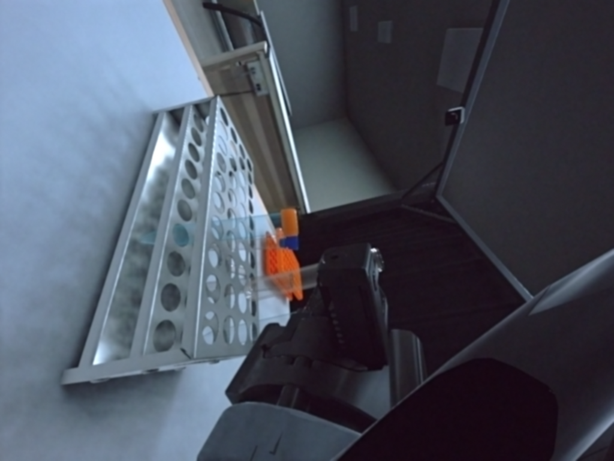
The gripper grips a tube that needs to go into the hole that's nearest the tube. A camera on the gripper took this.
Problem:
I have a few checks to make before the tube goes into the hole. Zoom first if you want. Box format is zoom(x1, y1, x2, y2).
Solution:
zoom(200, 230, 320, 350)
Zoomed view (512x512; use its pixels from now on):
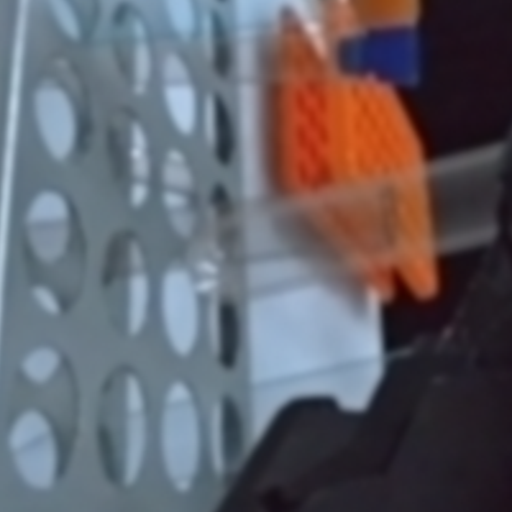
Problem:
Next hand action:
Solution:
Tilt the tube's rear end 3° toward the bottom of the picture and 4° away from the viewer, pivoting on its leading end. Shift the tube 2 mm away from the viewer. Then slide it straight in.
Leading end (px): [191, 268]
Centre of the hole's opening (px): [127, 282]
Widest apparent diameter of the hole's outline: 108 px
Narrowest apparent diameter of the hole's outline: 48 px
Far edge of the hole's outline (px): [150, 277]
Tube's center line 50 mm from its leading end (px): [468, 199]
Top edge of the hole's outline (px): [122, 228]
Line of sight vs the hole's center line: 64°
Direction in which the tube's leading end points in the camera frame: [-0.96, 0.27, 0.13]
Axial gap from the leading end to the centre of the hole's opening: 12 mm
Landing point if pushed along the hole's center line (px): [122, 281]
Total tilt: 5°
